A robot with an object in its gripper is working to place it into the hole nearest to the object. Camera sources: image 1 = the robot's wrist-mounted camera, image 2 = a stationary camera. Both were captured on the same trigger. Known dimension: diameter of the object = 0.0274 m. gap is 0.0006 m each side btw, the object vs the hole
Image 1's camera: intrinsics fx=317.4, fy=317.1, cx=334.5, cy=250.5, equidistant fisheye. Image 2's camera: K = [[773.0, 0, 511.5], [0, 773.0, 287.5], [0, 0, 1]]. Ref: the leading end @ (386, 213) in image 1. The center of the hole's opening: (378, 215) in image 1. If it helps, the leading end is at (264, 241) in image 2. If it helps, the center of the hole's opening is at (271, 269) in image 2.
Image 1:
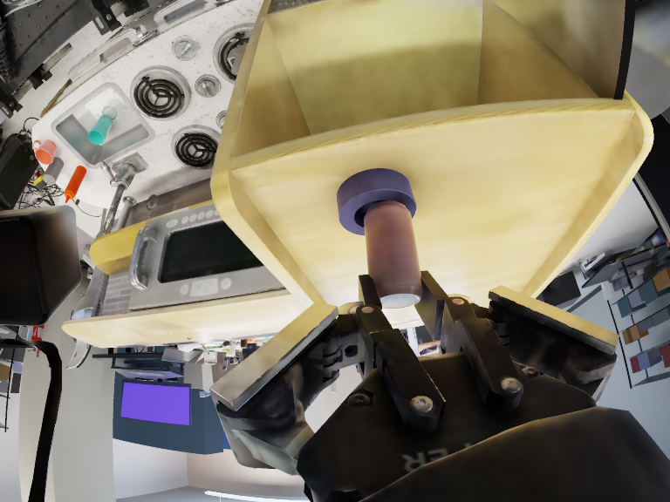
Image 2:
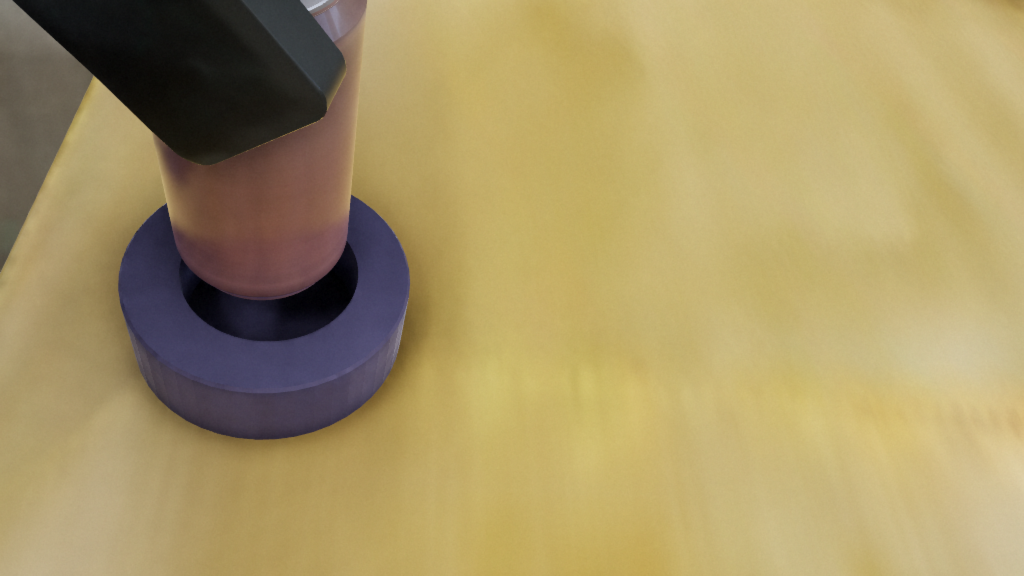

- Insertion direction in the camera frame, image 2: [-0.22, 0.60, 0.77]
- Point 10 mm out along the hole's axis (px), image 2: (270, 230)
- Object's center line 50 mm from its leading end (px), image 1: (396, 294)
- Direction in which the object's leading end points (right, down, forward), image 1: [-0.02, -0.88, 0.48]
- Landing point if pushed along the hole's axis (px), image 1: (386, 211)
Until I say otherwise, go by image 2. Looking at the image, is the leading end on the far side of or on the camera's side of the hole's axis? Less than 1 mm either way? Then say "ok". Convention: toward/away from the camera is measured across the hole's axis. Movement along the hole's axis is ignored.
Far side
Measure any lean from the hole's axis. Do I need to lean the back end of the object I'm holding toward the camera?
No.
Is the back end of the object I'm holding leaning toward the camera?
Yes.
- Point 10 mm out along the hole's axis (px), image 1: (381, 229)
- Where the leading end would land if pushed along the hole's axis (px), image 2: (264, 245)
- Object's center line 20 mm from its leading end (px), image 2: (259, 161)
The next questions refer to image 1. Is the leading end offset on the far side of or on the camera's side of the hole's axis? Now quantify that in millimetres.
Camera's side, 1.9 mm
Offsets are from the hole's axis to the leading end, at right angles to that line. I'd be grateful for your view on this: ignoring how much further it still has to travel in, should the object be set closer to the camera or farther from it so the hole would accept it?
farther
